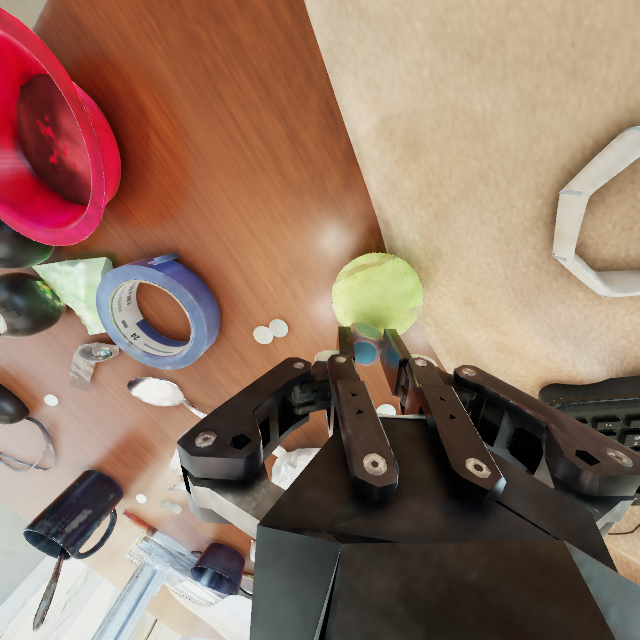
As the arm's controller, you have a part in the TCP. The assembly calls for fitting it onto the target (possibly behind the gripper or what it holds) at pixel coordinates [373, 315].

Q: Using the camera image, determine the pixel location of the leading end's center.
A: (361, 335)
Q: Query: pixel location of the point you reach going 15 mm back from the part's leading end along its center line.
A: (364, 347)
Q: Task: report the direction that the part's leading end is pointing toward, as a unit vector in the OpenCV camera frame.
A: [0.03, -0.41, 0.91]
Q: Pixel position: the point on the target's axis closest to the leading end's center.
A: (373, 319)
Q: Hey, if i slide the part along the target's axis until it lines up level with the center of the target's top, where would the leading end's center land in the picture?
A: (362, 331)
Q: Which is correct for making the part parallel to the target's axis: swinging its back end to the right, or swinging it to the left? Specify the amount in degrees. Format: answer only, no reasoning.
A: left, 11 deg
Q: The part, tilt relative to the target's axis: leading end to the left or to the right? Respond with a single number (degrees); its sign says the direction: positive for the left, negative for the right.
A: 11
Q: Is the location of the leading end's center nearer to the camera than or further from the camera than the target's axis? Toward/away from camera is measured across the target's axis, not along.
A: further
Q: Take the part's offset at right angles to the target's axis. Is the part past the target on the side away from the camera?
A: Yes
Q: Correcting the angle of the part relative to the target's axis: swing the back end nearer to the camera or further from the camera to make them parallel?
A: further
